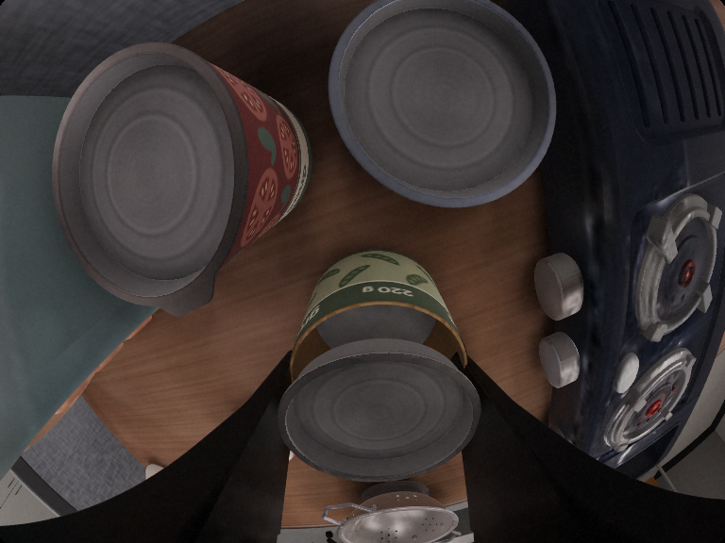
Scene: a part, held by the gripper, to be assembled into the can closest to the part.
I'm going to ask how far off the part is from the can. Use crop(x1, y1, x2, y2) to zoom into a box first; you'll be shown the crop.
crop(170, 180, 530, 540)
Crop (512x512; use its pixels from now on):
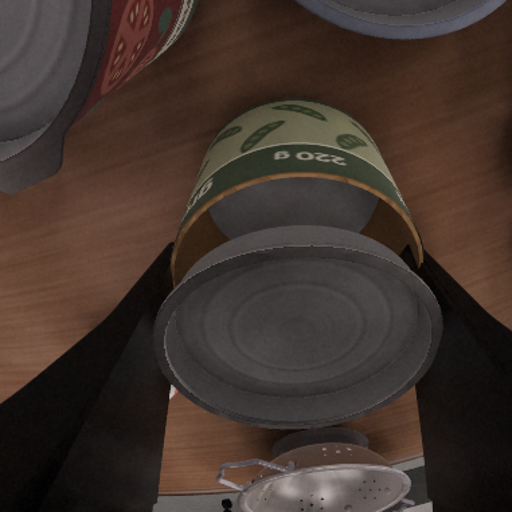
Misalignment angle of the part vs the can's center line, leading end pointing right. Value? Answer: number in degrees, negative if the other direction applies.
0.1
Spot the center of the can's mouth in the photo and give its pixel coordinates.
(298,286)
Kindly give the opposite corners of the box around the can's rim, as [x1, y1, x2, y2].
[174, 177, 418, 361]
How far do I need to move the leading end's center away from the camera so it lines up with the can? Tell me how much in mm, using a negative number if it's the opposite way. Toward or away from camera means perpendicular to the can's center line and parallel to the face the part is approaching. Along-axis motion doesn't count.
-5.1
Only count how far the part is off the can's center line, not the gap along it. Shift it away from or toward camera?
Toward
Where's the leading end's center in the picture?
(297,325)
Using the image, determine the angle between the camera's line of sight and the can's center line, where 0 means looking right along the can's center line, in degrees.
41.9°
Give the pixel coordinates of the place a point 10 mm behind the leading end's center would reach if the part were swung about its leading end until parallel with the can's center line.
(299,357)
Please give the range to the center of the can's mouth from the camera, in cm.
10.9 cm
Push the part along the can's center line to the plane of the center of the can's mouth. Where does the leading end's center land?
(296,301)
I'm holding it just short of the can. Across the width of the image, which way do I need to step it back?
To the right.
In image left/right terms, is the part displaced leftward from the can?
Yes
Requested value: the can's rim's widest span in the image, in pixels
244 px
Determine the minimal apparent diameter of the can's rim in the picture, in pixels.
182 px
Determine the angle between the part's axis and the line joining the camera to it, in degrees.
47.2°
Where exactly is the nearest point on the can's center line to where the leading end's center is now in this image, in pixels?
(300,310)
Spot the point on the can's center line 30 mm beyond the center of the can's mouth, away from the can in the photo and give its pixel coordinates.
(305,385)
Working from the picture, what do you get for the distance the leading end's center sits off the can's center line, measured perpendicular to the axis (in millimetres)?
5.1 mm
